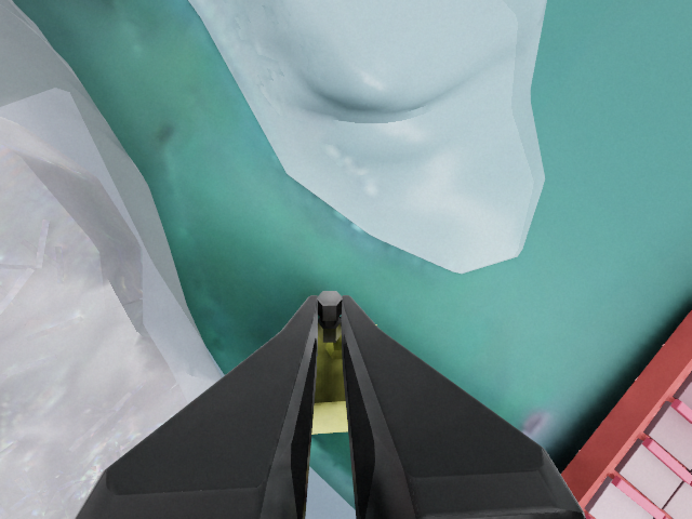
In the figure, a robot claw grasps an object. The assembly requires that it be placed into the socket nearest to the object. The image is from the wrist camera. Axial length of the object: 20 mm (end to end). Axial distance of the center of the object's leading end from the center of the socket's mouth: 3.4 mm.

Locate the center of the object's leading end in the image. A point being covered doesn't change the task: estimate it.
(329,335)
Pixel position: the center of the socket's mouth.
(340,346)
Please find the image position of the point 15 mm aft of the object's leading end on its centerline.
(329,307)
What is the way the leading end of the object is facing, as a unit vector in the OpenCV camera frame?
[-0.04, 0.86, 0.51]
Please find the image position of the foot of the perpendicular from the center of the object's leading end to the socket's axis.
(340,341)
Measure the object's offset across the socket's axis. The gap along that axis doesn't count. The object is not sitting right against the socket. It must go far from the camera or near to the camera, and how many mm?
Near to the camera, by 3.4 mm.
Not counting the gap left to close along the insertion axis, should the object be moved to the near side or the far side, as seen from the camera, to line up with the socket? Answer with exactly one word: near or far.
near
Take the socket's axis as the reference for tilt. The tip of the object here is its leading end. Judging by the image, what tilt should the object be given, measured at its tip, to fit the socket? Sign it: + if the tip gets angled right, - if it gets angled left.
4°
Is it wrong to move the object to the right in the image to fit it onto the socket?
No
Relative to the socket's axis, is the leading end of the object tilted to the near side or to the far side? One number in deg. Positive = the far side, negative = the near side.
-8
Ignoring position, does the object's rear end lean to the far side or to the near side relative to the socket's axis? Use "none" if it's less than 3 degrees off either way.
Far side
